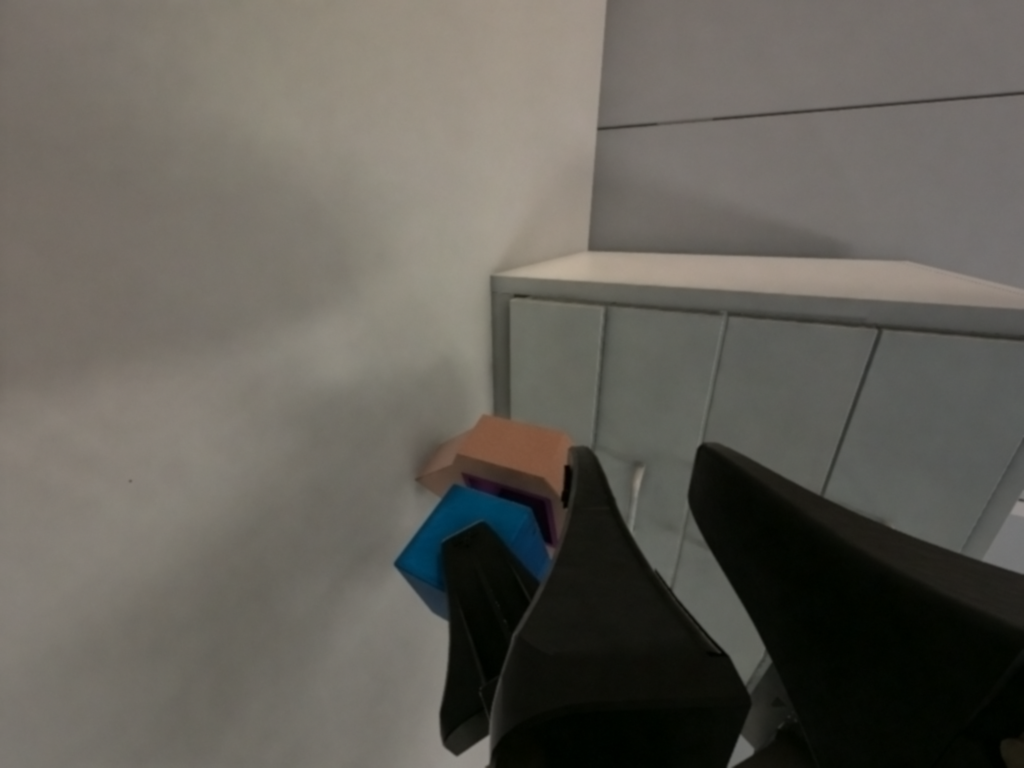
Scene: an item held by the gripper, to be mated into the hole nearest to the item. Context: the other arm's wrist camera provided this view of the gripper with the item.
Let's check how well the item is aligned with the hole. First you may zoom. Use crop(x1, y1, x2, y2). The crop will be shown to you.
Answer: crop(400, 370, 610, 580)
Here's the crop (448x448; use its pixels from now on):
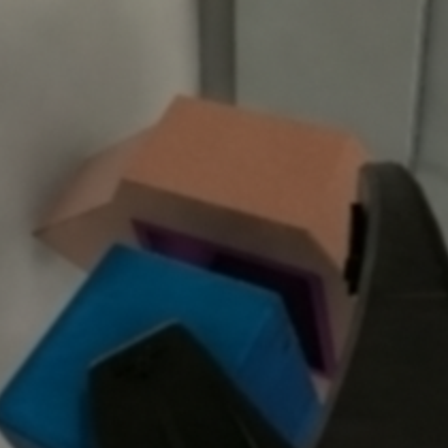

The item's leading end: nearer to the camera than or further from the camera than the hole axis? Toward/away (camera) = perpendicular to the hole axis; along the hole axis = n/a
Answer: Nearer

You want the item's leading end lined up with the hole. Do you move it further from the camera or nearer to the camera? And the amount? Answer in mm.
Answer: 26.2 mm further

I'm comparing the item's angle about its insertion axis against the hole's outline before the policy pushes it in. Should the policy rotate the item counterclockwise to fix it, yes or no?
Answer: No.

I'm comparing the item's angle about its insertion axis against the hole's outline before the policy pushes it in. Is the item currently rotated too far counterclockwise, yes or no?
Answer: Yes.

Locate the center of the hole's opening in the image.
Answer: [237, 303]

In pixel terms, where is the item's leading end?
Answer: [220, 325]

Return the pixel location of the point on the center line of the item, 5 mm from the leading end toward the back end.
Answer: [210, 342]

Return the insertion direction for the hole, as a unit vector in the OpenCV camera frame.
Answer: [0.41, -0.64, 0.65]

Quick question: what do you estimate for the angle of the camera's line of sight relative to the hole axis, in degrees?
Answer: 65

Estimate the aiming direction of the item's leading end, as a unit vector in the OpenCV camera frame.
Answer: [0.49, -0.61, 0.62]

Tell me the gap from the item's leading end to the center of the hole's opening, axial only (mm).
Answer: 19.3

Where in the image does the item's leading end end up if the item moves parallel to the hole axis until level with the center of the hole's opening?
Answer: [252, 261]

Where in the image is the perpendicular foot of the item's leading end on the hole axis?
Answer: [207, 363]

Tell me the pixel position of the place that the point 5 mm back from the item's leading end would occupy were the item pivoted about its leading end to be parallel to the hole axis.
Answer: [212, 343]
